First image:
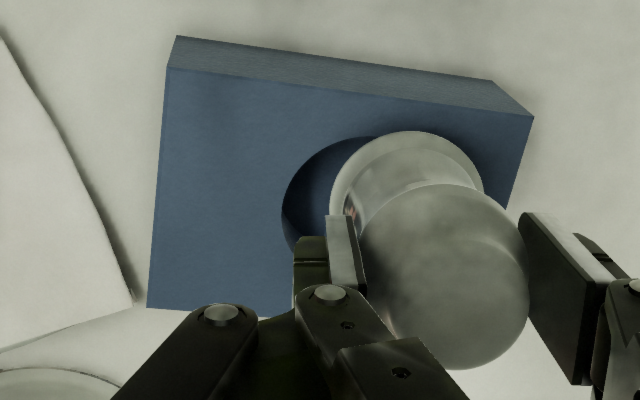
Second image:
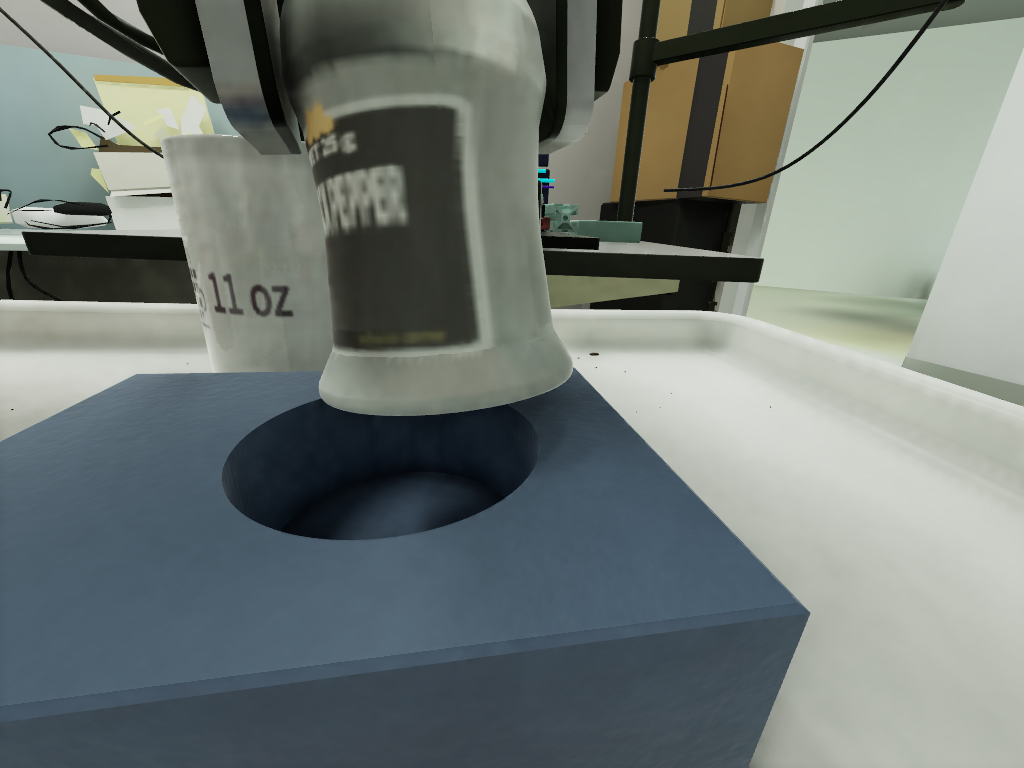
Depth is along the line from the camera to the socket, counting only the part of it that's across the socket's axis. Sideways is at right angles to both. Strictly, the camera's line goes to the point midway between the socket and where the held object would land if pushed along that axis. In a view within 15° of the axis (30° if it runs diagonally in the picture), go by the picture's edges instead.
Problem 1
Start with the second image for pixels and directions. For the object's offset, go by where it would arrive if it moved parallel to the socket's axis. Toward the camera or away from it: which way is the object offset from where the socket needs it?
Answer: Away

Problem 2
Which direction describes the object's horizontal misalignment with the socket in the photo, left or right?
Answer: Right

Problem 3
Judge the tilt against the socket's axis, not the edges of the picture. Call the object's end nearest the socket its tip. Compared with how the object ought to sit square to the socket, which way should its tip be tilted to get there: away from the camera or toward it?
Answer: Away from the camera

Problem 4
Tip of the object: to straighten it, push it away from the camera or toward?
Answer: Away

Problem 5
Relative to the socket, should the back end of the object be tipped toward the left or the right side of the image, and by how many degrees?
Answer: Toward the right side, 5 degrees

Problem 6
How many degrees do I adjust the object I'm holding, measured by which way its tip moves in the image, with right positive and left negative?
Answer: -5°
